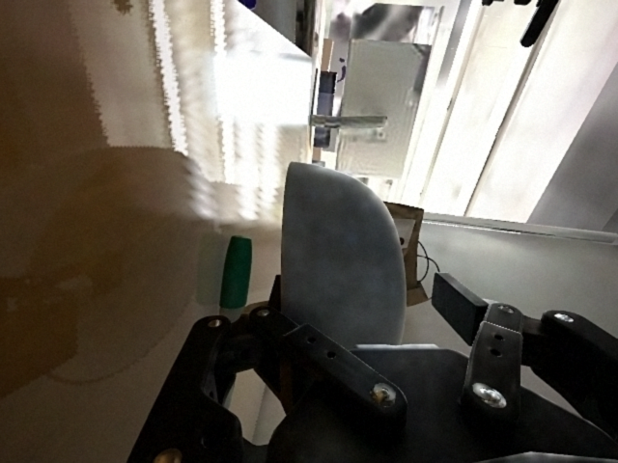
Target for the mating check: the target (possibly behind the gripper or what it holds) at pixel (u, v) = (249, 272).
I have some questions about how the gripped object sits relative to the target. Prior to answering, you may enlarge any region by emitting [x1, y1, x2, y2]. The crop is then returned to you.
[150, 100, 500, 450]
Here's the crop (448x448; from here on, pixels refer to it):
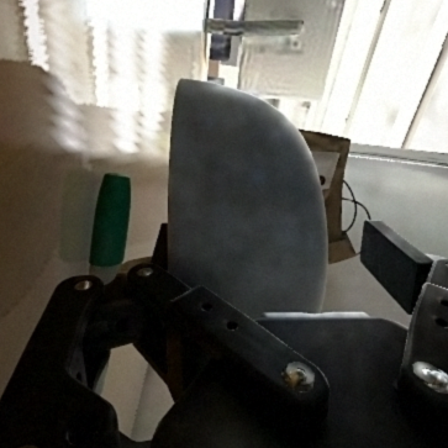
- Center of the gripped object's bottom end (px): (184, 228)
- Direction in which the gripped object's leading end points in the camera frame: [-1.00, 0.01, 0.01]
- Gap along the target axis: 34.6 mm
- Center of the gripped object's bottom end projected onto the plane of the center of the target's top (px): (127, 221)
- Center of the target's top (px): (127, 220)
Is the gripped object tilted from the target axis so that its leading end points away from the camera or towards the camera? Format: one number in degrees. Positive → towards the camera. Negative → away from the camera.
1
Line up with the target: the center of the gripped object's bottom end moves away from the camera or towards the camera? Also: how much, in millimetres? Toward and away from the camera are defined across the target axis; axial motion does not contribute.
Unclear from this view: probably between 11.0 mm towards and 2.0 mm away. I'd look again from closer, or from another side.
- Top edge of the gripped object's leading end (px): (185, 92)
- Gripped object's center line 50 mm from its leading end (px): (267, 228)
